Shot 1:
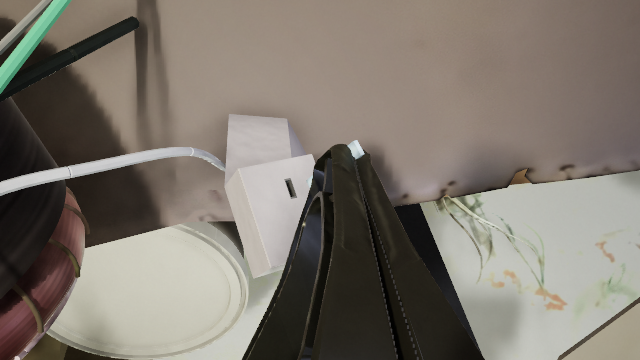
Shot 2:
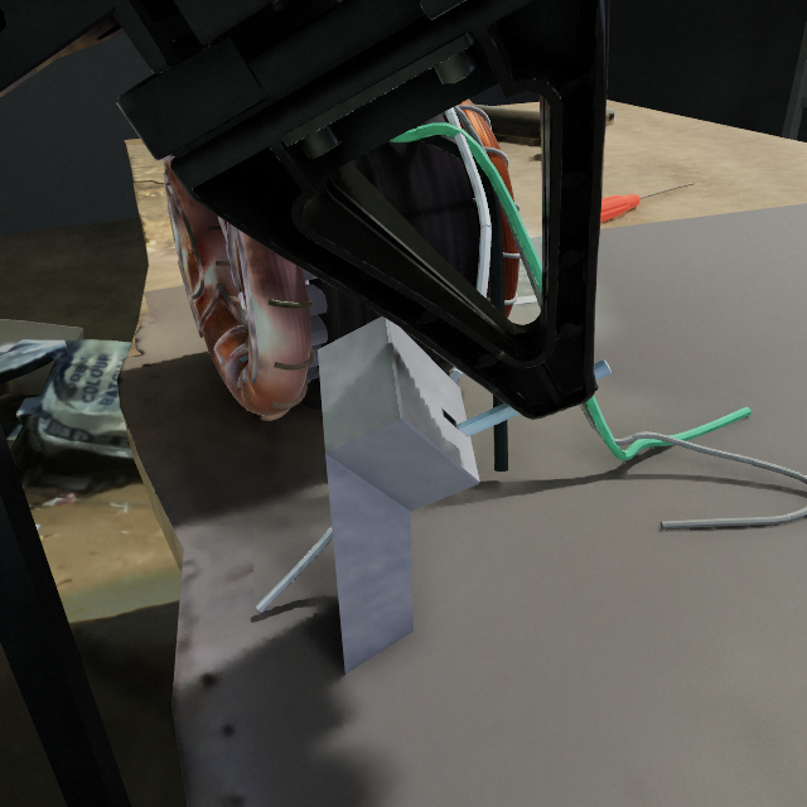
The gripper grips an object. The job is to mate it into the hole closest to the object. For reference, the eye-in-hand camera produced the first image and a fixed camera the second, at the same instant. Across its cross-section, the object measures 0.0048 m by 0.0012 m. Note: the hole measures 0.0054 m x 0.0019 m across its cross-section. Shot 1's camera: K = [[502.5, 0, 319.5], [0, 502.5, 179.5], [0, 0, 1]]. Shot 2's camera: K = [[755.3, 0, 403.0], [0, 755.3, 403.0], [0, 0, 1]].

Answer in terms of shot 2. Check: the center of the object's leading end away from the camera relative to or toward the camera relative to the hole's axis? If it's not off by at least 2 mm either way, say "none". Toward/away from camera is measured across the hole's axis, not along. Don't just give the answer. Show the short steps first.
Shot 2: leading end at [461, 431], hole at [449, 418]
Shot 1: leading end at [310, 186], hole at [290, 188]
Let g be the gap along the axis, d the offset away from shot 2's camera, and s the offset downward in shot 2
s ≈ 3.3 mm
In shot 2 it looks 1.1 mm out along the axis: 0.95 g + 0.31 d = 1.1
In shot 1 it looks 3.8 mm across the axis (down is positive): -0.99 d - 0.16 s = 3.8
Solving: g = 2.6 mm, d = -4.4 mm
So: toward
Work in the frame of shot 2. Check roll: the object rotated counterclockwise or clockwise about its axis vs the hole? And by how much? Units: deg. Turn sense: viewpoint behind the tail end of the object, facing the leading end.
counterclockwise, 7°
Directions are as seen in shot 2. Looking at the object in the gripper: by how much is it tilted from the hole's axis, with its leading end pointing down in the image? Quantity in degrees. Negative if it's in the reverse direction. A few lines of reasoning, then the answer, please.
Leading end at [461, 431]
30 mm back along its center line: [601, 369]
If it were straight, that would be at [601, 370]
The difference has a component of 0.6 px up in the image
At about 5.36 px/mm, that's 0.6 / 5.36 = 0.1 mm
Its tail end leans asin(0.1 / 30) = 0° that way
So: 0
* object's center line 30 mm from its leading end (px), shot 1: [356, 149]
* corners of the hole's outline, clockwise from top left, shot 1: [285, 180], [290, 179], [296, 195], [290, 197]
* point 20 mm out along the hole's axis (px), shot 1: [316, 164]
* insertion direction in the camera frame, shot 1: [-0.40, 0.34, 0.85]
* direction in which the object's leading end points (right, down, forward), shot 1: [-0.40, 0.33, 0.85]
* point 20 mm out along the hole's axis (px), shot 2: [537, 379]
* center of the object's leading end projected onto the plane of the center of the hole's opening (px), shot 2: [450, 436]
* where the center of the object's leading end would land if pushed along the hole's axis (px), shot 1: [307, 189]
